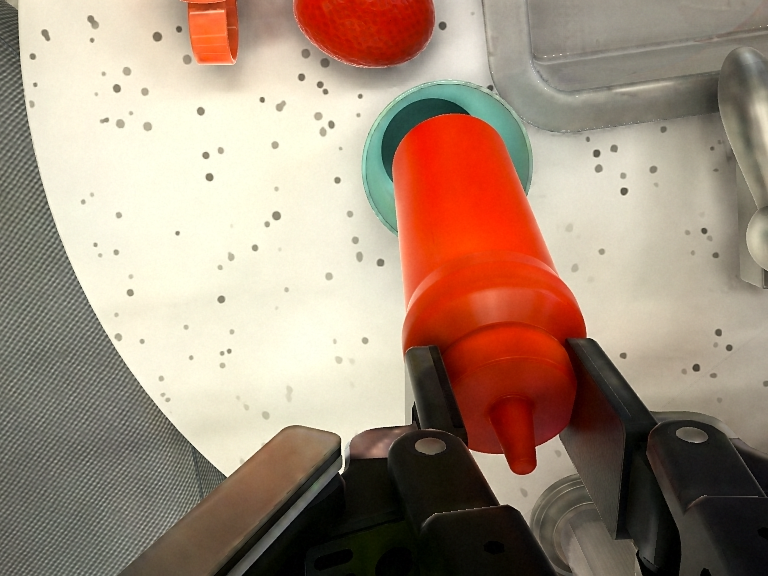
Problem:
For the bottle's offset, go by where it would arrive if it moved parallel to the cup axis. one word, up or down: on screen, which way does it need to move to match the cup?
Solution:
down
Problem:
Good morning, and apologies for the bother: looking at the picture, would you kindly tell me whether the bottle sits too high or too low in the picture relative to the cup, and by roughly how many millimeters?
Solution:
Too high, by 2.2 mm
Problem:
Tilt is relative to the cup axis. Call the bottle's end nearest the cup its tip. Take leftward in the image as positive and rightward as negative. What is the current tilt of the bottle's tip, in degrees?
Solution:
3.3°
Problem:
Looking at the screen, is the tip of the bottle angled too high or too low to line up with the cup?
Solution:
Too high
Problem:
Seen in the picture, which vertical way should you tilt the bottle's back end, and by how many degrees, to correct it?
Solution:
Up, 25.6°
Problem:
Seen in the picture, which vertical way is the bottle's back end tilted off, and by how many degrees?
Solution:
Down, 25.6°
